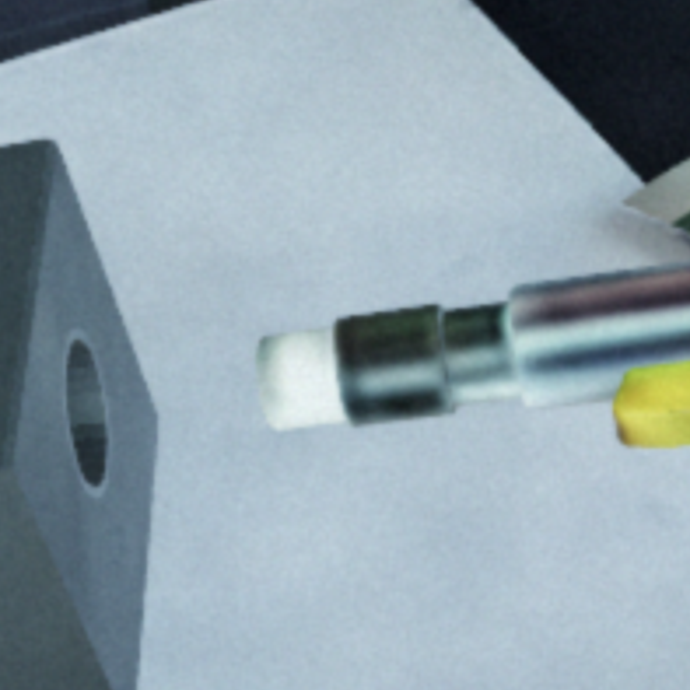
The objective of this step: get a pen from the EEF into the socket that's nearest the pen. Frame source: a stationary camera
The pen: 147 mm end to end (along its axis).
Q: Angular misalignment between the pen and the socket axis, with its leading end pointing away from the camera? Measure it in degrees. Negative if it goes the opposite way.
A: 0
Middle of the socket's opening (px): (87, 413)
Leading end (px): (264, 383)
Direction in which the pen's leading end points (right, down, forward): [-0.96, 0.13, 0.25]
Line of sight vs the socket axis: 75 degrees
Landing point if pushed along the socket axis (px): (79, 406)
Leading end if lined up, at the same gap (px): (269, 390)
